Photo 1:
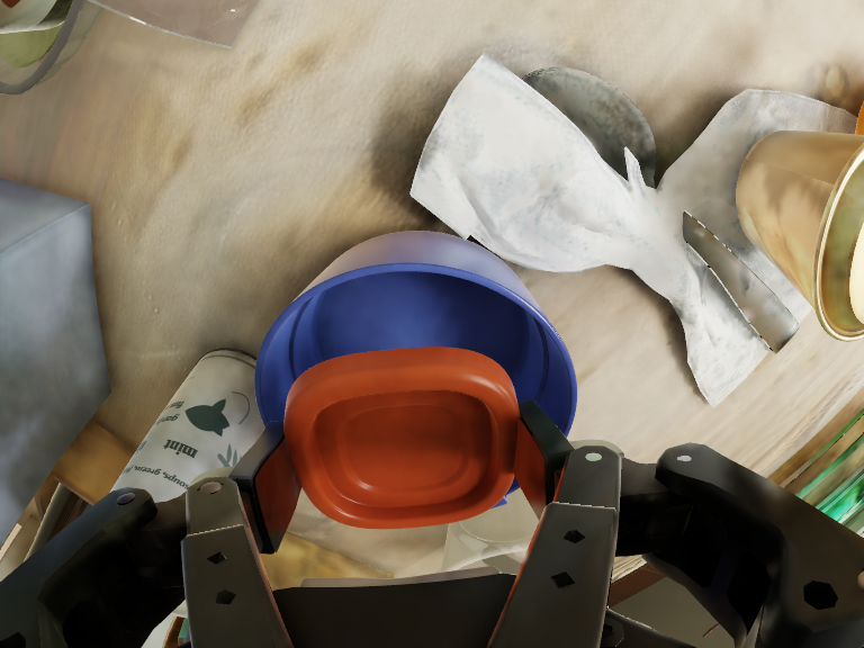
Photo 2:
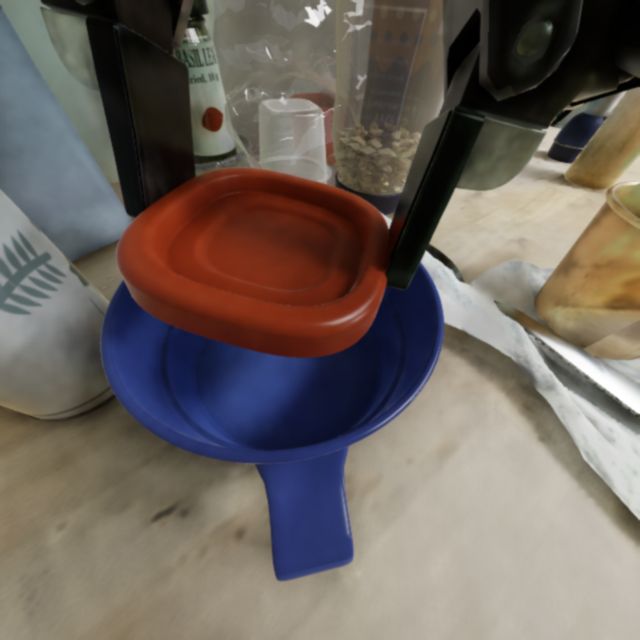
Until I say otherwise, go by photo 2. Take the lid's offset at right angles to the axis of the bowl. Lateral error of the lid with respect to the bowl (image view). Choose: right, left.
Left
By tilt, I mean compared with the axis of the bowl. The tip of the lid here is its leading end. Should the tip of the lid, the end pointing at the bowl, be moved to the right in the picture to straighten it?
Yes
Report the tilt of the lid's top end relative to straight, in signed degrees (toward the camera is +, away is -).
+2°
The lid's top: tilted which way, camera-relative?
Toward the camera.
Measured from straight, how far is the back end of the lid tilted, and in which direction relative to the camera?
2°, toward the camera
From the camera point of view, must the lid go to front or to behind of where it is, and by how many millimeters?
To front, 1 mm
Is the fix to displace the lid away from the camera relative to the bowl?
No
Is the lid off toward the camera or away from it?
away
